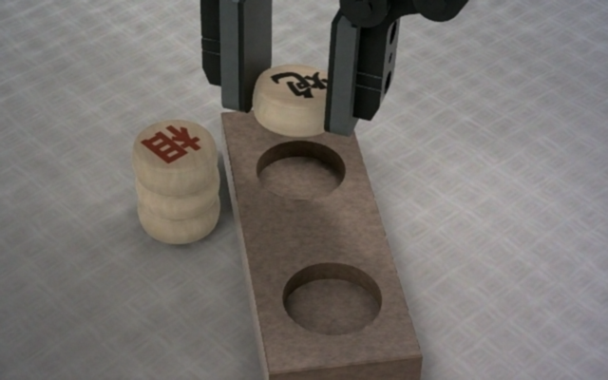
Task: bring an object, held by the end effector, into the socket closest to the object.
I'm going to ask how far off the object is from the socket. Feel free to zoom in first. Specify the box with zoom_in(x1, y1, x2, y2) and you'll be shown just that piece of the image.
zoom_in(190, 0, 480, 290)
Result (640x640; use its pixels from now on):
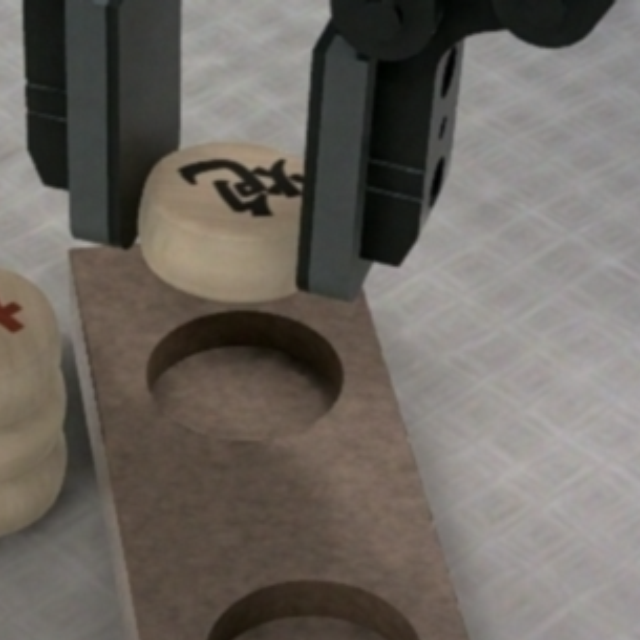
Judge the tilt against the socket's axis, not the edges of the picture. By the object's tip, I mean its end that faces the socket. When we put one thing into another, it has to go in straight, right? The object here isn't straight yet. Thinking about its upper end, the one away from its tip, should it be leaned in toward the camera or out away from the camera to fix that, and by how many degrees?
In toward the camera, 7.4 degrees.
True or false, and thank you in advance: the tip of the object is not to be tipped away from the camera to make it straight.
False
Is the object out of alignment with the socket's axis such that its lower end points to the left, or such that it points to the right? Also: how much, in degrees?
3.1° left
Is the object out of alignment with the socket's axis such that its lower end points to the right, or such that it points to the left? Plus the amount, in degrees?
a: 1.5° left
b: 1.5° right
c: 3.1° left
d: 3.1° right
c
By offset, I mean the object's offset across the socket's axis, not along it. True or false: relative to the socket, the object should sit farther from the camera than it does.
True
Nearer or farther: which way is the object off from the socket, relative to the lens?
Nearer
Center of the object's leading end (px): (233, 257)
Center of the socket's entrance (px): (244, 373)
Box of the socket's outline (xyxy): [145, 310, 343, 440]
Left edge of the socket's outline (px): (145, 372)
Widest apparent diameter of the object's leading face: 186 px
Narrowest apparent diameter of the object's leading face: 96 px
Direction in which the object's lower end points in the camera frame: [-0.07, 0.82, 0.56]
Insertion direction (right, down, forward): [-0.02, 0.74, 0.67]
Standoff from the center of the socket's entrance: 28.1 mm
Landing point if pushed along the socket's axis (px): (230, 423)
